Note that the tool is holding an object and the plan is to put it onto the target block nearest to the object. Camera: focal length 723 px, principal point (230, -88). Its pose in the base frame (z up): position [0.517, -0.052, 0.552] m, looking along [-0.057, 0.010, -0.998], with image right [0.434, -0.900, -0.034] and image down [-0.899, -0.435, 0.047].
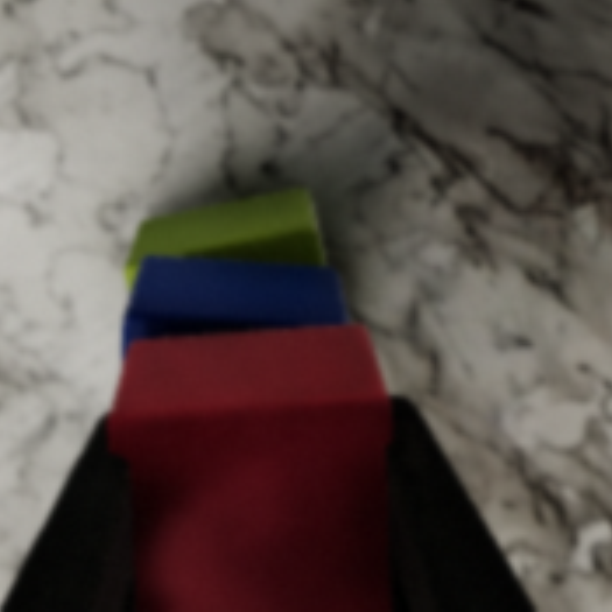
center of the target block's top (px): (231, 430)
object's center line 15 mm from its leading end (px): (259, 547)
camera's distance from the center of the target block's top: 11.6 cm
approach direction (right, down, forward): [0.03, -0.05, 1.00]
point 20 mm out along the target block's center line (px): (225, 578)
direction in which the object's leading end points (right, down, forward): [0.02, 0.02, 1.00]
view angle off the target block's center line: 38.3 degrees
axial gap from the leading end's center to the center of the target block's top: 2.8 mm
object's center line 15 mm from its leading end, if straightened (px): (257, 557)
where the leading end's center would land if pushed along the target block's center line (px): (257, 429)
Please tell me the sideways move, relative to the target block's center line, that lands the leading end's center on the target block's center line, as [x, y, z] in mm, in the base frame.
[-1.6, 2.9, 0.0]
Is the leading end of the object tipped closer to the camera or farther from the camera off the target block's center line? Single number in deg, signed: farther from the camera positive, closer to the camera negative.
3.9
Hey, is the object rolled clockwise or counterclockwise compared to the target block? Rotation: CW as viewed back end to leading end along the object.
counterclockwise
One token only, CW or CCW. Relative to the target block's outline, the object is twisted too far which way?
CCW
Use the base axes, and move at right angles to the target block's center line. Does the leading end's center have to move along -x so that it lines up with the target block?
yes
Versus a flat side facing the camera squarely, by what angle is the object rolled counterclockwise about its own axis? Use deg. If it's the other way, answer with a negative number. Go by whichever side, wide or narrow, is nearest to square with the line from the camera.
3.8
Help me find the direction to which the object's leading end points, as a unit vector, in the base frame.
[-0.07, -0.02, -1.00]
